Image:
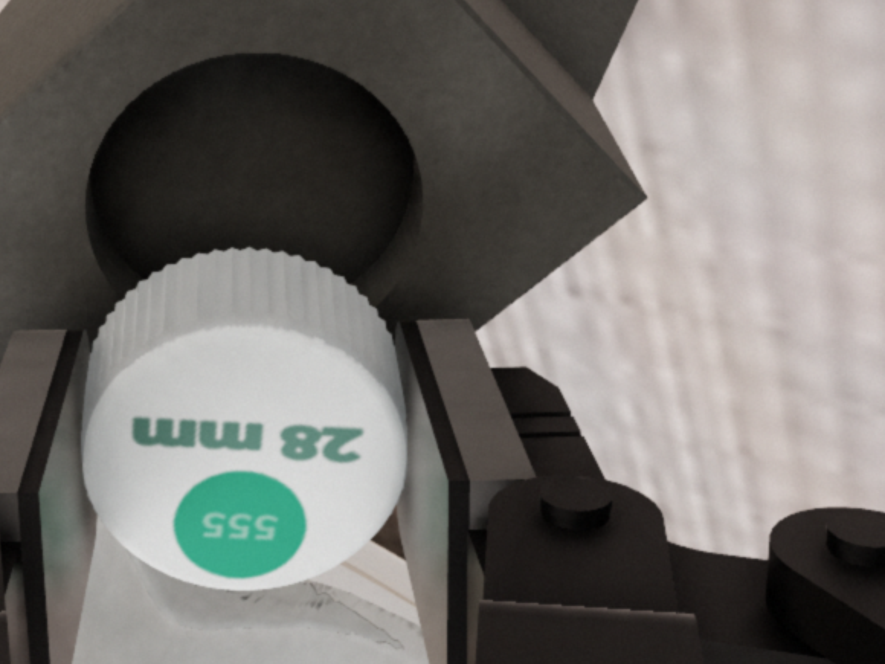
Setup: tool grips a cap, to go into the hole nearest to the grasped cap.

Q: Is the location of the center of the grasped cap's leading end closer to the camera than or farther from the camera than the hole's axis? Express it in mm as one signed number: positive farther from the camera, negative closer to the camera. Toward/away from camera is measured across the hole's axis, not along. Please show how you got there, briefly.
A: Leading end at (243,384), hole at (254,210)
Gap along the axis ≈ 4.2 mm
Pushed straight in, it lands at (242,362)
Its miss has a component of 150.1 px farther from the camera
Scale that way ≈ 8.86 px/mm
Offset = 150.1 / 8.86 = 16.9 mm
Final answer: 16.9
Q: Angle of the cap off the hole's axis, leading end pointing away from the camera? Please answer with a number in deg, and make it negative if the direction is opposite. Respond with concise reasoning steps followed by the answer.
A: If it were straight, the cap would be seen about 33° from end-on
It's seen about 33° from end-on
Its tail end leans 33 - 33 = 0°
Final answer: 0
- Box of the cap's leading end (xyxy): [86, 246, 399, 512]
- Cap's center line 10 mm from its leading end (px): (245,443)
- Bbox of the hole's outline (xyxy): [85, 53, 421, 355]
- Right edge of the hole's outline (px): (423,200)
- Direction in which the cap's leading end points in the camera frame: [-0.01, -0.43, 0.90]
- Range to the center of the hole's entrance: 15.8 cm
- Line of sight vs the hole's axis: 27°
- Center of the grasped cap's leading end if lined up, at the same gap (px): (255,230)
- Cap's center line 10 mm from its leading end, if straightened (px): (246,443)
